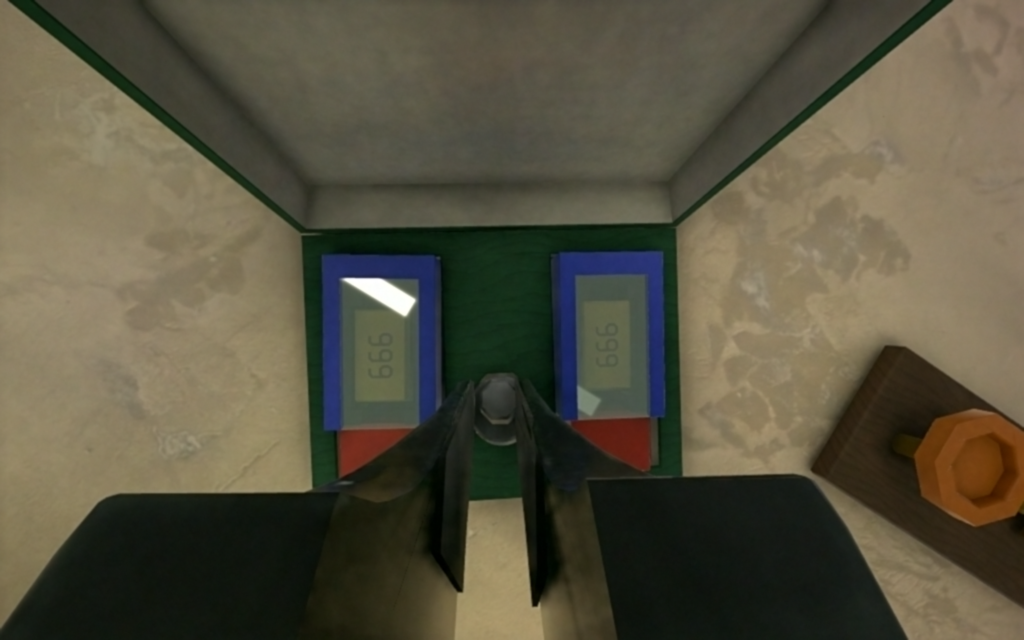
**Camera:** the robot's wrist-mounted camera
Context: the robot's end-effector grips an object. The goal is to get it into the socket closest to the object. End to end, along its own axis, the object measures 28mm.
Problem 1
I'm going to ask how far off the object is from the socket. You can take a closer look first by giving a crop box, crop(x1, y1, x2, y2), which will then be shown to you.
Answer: crop(430, 360, 570, 500)
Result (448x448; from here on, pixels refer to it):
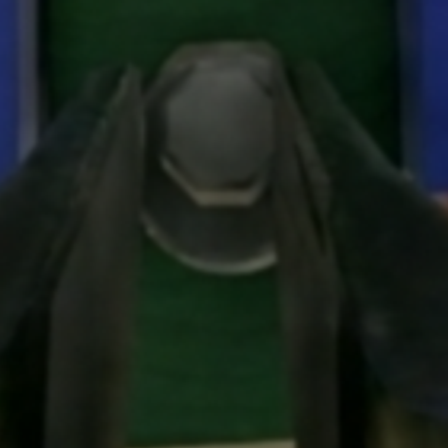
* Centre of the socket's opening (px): (227, 143)
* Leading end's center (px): (230, 171)
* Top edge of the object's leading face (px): (231, 74)
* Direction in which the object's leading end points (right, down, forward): [0.01, 0.40, 0.91]
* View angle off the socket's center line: 14°
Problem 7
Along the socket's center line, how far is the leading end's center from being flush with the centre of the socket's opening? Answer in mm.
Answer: Unclear from nearly end-on: probably 0 to 18 mm. A look from the side would help.
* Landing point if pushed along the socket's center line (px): (225, 145)
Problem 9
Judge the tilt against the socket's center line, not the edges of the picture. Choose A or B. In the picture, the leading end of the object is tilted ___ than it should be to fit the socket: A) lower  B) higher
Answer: A
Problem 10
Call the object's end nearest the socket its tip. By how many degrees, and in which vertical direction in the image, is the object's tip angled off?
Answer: 25° down
